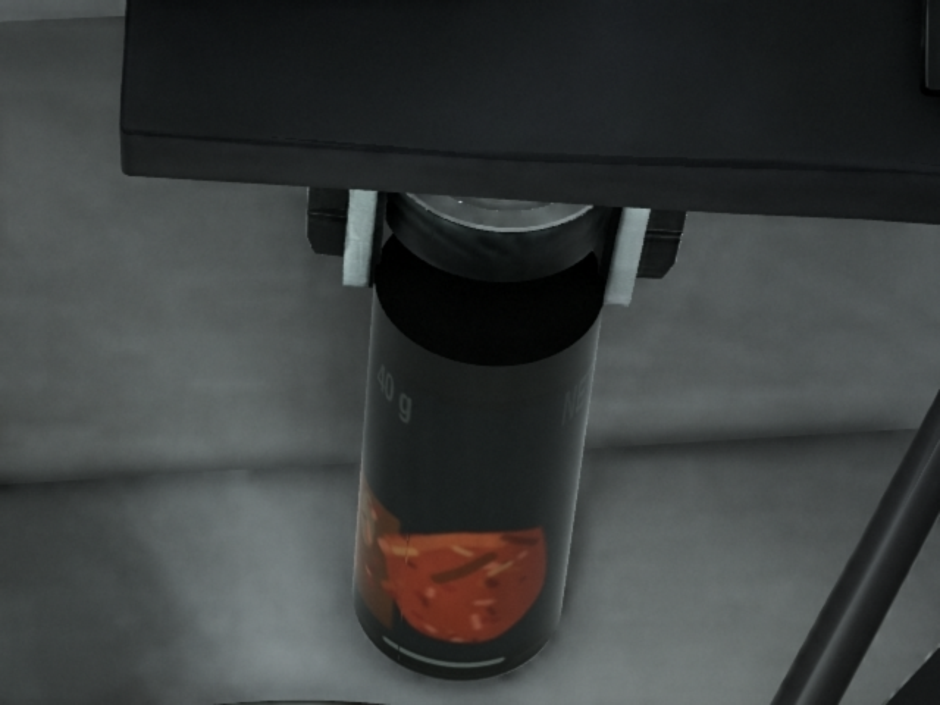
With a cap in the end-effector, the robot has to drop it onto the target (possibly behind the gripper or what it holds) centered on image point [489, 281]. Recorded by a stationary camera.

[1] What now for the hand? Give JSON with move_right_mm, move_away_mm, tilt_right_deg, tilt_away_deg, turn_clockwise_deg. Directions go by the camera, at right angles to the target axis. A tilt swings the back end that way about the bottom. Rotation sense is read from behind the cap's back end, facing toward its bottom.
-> {"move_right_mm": 0.5, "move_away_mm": -11.6, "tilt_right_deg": -1, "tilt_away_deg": -1, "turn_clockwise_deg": 0}
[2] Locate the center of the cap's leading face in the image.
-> (495, 199)
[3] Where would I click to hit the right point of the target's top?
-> (605, 292)
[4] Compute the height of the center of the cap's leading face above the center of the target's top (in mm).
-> 8 mm
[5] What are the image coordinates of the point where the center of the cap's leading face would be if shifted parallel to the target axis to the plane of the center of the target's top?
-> (491, 233)
